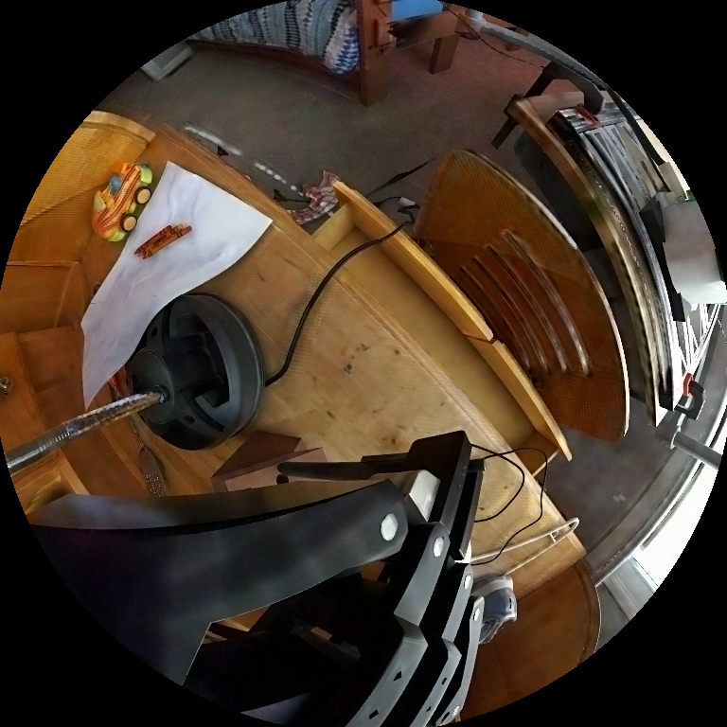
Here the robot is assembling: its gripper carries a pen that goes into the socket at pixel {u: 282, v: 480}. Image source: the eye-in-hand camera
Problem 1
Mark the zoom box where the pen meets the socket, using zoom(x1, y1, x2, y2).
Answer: zoom(230, 420, 330, 520)
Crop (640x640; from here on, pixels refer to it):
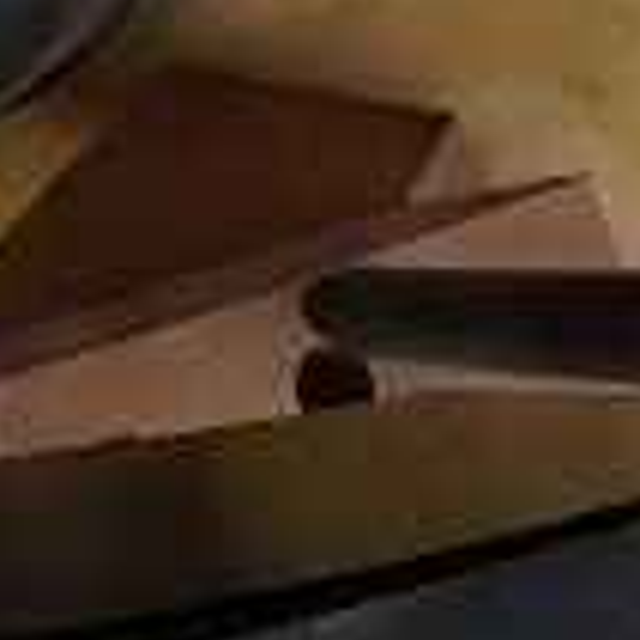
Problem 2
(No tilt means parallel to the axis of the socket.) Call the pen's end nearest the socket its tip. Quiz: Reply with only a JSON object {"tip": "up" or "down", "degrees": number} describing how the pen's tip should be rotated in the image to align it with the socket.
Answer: {"tip": "down", "degrees": 4}
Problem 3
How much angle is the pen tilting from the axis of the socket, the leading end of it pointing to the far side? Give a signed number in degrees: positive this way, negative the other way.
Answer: -2
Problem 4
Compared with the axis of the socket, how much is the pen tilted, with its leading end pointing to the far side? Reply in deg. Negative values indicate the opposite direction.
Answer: -2
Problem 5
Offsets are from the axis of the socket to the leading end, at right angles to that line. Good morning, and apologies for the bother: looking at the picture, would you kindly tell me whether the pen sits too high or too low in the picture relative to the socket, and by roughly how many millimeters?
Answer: Too high, by 9 mm
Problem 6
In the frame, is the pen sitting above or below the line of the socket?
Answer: Above
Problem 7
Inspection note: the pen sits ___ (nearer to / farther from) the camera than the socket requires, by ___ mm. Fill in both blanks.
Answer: Nearer to, 4 mm
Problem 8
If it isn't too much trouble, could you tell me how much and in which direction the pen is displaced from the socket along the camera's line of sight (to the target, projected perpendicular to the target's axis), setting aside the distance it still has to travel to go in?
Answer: 4 mm toward the camera
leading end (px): (309, 306)
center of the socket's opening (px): (335, 388)
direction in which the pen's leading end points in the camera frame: [-0.73, 0.28, 0.63]
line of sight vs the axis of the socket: 27 degrees
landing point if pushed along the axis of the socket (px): (298, 307)
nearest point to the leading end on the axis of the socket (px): (346, 388)
